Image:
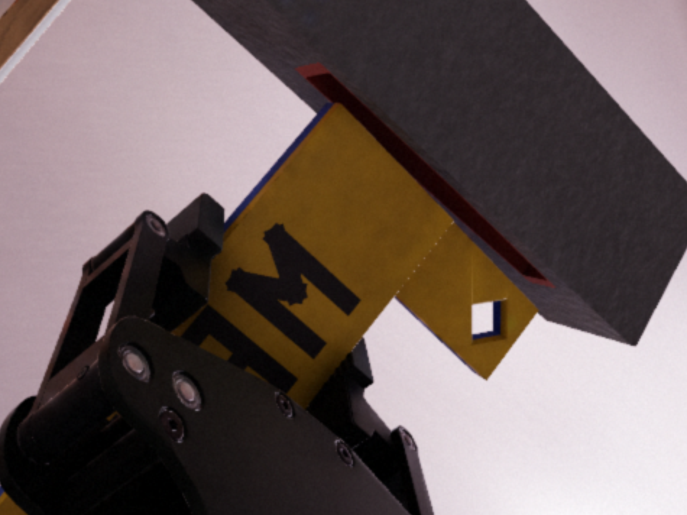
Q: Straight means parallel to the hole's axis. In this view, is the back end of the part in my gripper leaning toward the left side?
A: Yes
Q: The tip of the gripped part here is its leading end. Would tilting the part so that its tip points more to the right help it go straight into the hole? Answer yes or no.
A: no
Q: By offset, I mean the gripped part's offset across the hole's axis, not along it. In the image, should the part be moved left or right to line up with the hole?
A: Left
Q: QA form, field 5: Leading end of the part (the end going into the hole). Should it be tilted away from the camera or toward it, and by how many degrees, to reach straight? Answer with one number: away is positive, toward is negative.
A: 3°
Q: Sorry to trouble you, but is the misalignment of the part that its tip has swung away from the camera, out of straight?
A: No
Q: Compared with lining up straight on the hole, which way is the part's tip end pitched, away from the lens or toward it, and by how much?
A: Toward the lens, 3°
